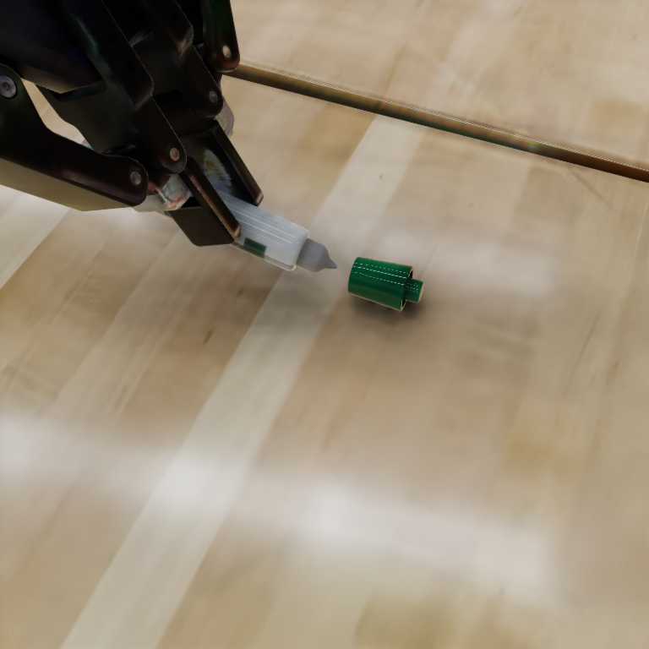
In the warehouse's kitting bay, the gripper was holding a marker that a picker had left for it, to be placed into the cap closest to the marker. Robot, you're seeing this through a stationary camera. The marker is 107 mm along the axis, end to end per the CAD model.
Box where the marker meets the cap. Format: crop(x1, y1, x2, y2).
crop(210, 210, 400, 400)
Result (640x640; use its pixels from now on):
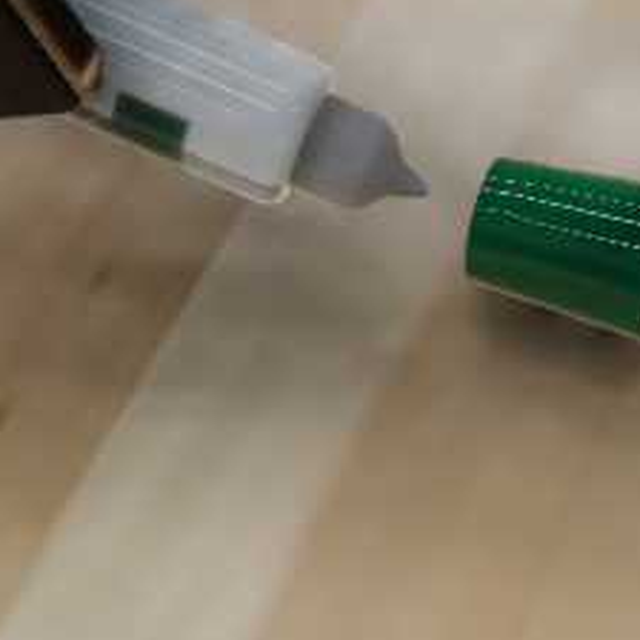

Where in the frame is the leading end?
[428, 193]

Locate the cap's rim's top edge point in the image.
[499, 160]

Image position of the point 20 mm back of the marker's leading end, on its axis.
[268, 121]

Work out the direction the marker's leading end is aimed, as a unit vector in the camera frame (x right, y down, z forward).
[0.91, 0.41, -0.01]

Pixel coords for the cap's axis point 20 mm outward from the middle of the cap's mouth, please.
[323, 175]

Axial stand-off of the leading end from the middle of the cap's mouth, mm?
5.8 mm

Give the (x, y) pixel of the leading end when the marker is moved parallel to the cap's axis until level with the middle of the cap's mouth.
[477, 205]

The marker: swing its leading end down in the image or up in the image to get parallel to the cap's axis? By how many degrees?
9° up

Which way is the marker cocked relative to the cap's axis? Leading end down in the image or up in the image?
Down

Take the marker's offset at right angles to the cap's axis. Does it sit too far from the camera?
No.

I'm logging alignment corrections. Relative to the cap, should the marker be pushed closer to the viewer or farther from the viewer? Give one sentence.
It should be pushed farther from the viewer.

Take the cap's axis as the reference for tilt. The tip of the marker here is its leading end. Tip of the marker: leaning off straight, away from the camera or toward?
Away

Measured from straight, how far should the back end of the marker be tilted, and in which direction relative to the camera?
11°, away from the camera

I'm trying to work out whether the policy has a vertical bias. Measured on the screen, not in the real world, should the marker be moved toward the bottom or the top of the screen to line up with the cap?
Bottom

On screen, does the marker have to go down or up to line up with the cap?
Down

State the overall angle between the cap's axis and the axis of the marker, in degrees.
15
